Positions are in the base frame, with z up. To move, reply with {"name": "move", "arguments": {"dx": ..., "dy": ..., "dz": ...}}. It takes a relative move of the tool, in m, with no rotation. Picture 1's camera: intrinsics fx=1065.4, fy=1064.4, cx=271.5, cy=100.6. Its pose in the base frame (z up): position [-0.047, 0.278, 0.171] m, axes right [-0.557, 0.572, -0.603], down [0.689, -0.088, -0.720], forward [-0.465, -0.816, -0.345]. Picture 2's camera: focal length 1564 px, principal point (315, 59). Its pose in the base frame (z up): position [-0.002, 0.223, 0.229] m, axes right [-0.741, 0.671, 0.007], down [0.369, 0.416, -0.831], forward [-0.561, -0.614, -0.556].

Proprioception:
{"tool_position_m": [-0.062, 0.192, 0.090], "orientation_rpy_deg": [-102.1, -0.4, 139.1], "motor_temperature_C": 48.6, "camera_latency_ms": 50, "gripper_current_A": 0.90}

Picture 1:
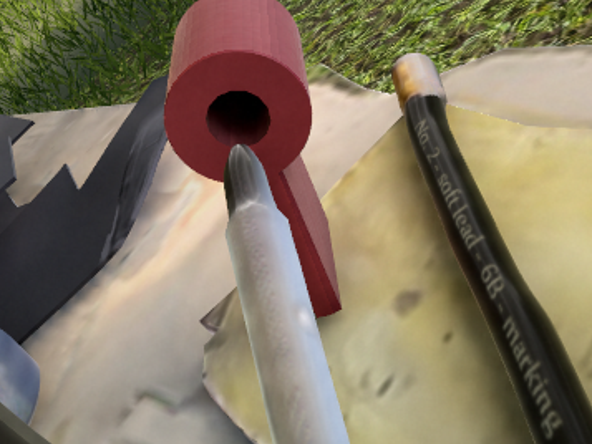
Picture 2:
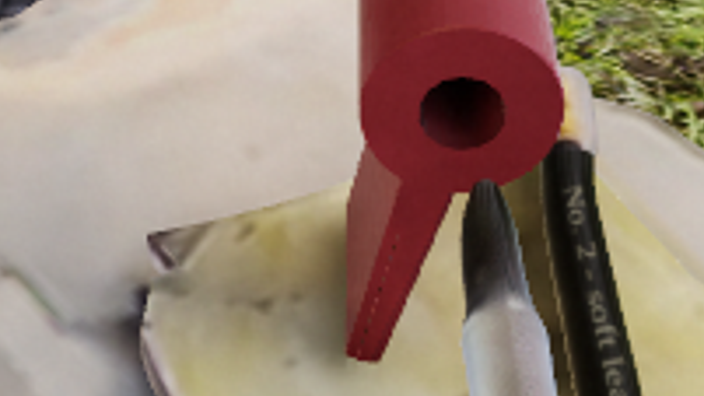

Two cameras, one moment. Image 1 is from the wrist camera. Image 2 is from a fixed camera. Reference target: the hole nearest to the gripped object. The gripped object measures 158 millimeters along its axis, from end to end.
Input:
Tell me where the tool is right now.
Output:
[-0.062, 0.192, 0.090]
